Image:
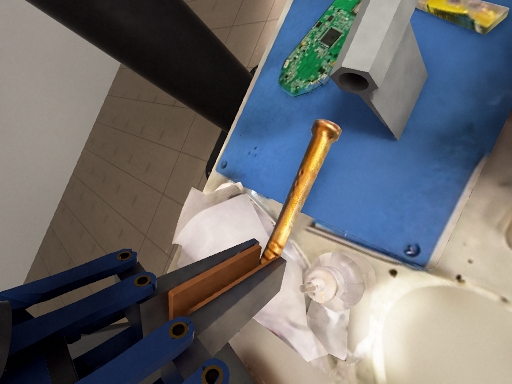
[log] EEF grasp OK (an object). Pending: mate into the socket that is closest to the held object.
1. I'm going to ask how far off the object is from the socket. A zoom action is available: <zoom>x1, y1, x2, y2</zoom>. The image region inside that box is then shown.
<zoom>240, 30, 420, 210</zoom>
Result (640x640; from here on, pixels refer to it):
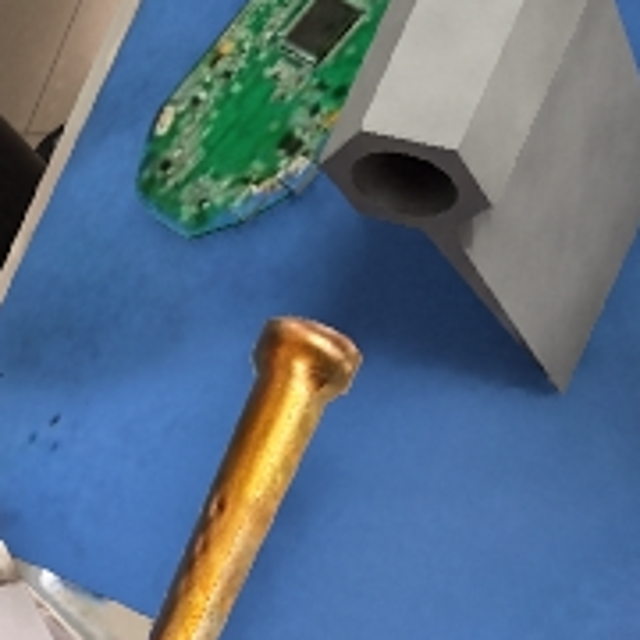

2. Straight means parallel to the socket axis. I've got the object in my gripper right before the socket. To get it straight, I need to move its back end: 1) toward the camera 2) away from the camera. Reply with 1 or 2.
1

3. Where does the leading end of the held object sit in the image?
(316, 331)

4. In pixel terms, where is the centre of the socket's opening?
(402, 185)

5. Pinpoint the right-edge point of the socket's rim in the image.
(456, 203)

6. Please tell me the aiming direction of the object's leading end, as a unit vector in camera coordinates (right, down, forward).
[0.38, -0.92, -0.13]

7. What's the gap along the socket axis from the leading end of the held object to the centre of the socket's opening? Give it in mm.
24.1 mm

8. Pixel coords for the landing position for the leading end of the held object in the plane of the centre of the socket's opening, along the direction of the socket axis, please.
(384, 178)

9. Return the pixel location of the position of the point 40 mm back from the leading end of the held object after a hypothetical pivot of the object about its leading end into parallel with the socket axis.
(203, 584)
